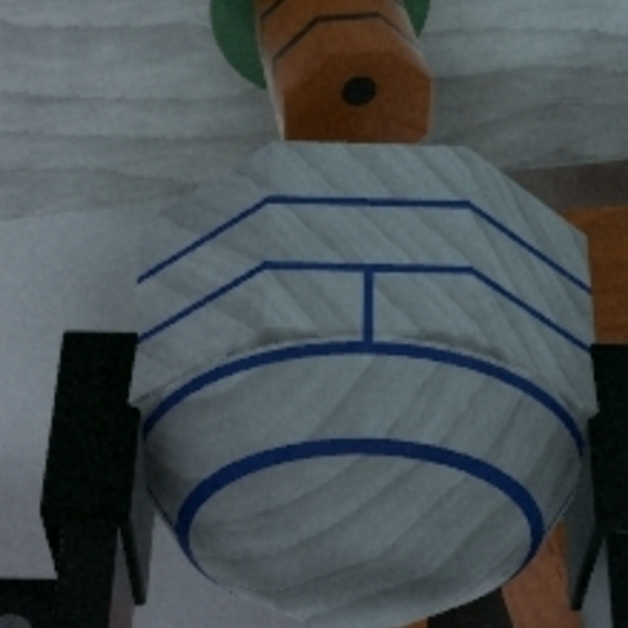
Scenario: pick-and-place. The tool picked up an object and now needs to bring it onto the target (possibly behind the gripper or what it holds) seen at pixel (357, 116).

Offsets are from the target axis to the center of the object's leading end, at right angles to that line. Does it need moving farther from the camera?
No.
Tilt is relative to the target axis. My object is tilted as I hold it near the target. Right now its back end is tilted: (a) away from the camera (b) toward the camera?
a
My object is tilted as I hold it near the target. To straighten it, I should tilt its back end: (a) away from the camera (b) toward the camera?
b
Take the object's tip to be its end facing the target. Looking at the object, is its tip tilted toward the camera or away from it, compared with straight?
toward
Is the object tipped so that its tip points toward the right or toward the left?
Its tip points toward the right.
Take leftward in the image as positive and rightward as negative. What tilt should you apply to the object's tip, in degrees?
14°
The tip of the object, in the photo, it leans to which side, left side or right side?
right
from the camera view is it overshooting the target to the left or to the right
to the left
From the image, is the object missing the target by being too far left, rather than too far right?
Yes
